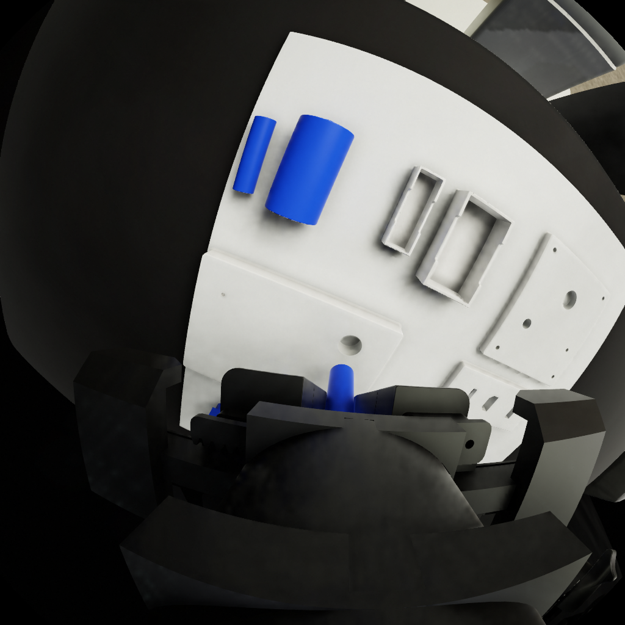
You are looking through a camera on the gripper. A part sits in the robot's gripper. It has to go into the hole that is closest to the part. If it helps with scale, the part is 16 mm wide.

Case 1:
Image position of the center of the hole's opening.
(349, 345)
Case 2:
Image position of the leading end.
(341, 373)
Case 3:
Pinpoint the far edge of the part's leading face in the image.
(341, 383)
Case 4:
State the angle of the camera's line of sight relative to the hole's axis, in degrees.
32°
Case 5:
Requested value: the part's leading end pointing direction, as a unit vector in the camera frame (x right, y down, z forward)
[0.12, -0.38, 0.92]
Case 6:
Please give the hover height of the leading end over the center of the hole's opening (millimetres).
21.8 mm
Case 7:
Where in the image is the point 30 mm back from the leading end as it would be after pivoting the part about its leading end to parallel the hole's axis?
(340, 405)
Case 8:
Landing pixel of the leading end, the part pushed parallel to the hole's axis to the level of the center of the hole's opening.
(342, 355)
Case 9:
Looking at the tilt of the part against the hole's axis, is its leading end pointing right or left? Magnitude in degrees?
right, 1°
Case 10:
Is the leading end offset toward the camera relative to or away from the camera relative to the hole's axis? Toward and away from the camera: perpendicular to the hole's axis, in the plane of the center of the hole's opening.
away
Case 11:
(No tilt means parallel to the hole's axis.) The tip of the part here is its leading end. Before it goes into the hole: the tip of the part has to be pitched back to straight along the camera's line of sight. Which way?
Toward the lens
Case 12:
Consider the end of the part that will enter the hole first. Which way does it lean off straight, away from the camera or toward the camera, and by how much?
Away from the camera, 2°
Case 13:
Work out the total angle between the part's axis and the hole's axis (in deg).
3°
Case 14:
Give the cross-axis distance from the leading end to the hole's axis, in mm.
9.8 mm
